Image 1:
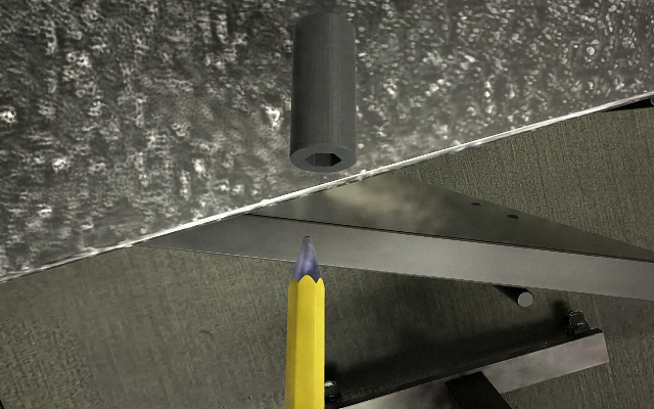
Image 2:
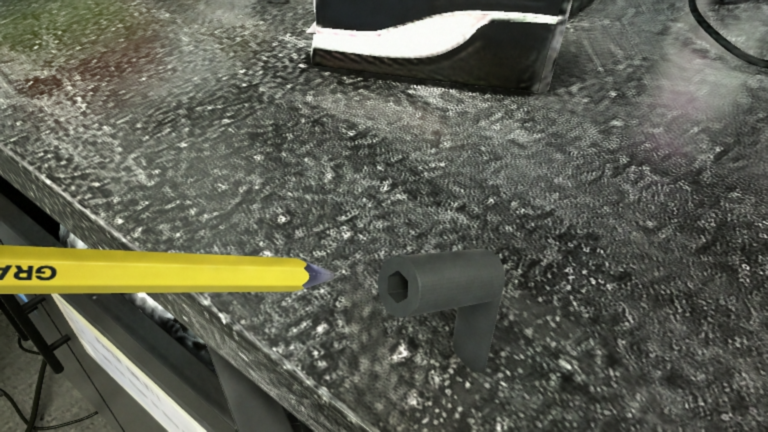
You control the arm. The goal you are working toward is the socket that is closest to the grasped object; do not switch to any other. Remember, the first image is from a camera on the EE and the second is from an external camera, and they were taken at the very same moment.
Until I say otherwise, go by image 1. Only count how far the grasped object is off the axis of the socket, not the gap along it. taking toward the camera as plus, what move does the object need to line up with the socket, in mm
-3.4 mm

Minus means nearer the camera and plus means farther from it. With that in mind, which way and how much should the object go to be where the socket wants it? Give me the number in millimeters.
+3.4 mm

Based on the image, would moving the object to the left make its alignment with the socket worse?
Yes

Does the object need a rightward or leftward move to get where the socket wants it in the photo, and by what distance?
Rightward, 3.5 mm

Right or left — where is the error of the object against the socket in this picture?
Left

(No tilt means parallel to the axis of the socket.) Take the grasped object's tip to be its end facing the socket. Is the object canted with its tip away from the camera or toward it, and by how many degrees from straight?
Tip away from the camera, 7°

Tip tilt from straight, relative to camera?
7° away from the camera.

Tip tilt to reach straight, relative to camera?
7° toward the camera.
